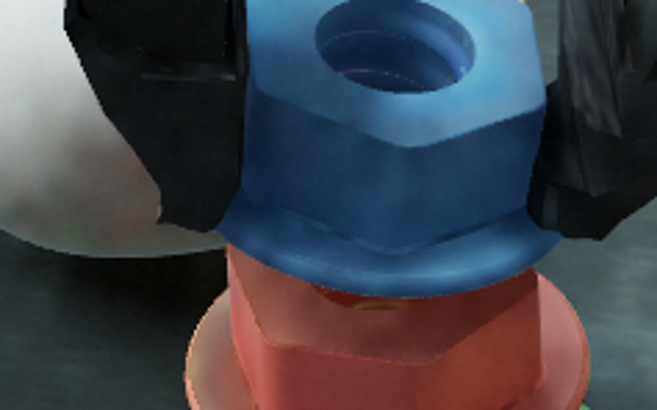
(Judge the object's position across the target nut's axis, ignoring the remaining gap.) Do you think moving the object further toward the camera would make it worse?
No

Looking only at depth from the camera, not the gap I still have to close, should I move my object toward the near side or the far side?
Toward the near side.

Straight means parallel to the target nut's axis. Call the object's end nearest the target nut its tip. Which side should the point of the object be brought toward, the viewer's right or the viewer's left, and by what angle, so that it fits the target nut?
The viewer's right, 9.7°
